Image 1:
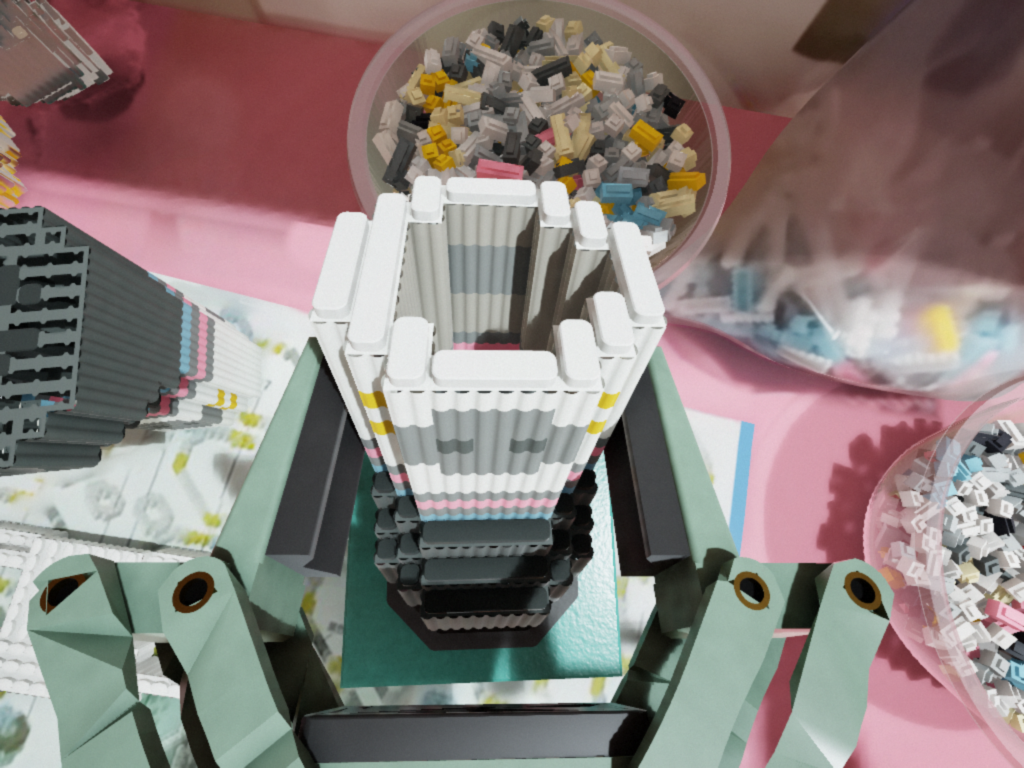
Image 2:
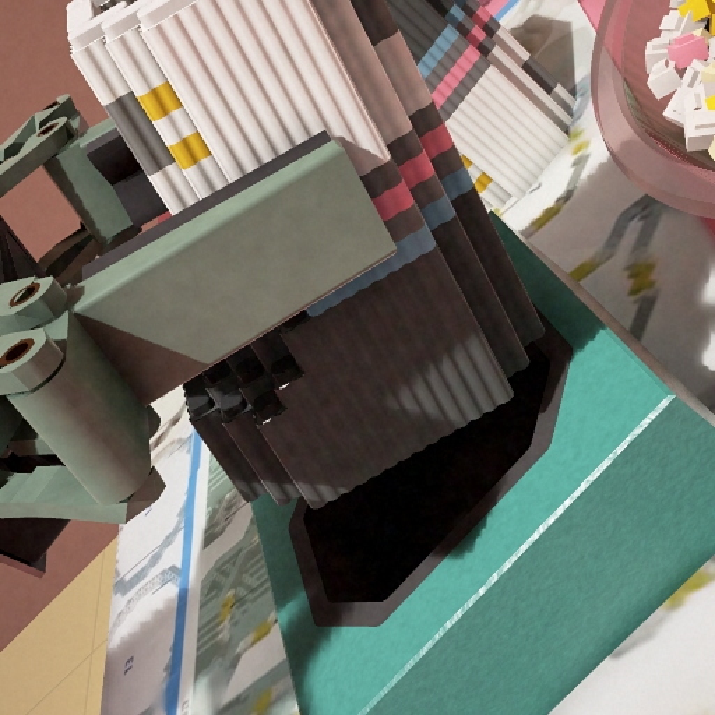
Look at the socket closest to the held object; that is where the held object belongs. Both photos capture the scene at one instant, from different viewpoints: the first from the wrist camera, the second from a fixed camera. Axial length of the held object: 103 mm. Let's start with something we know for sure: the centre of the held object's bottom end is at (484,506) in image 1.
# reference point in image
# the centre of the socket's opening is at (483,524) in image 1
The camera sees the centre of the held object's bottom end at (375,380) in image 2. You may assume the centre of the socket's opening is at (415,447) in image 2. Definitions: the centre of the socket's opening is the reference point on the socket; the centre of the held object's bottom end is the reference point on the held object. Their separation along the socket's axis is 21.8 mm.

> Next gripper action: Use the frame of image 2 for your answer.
Tilt the held object's back end 21° down in the image and 8° away from the camera, pivoting on its leading end. Move the held object 8.3 mm down in the image and 3.2 mm away from the camera. Then push it straight in.
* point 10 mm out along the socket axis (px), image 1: (482,527)
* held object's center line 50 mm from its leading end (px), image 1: (487,445)
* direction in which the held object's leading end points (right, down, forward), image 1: [-0.07, 0.56, 0.83]
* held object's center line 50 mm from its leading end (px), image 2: (275,211)
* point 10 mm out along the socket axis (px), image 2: (386,428)
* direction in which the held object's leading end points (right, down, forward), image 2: [0.43, 0.72, 0.54]
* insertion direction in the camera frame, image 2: [0.74, 0.50, 0.46]
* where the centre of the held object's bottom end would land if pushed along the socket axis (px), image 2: (439,423)
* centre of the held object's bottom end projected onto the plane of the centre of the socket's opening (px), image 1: (484,502)

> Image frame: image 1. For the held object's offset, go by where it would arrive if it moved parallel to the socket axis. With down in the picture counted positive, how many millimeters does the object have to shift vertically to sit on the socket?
8.9 mm

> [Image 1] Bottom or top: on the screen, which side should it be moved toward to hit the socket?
bottom
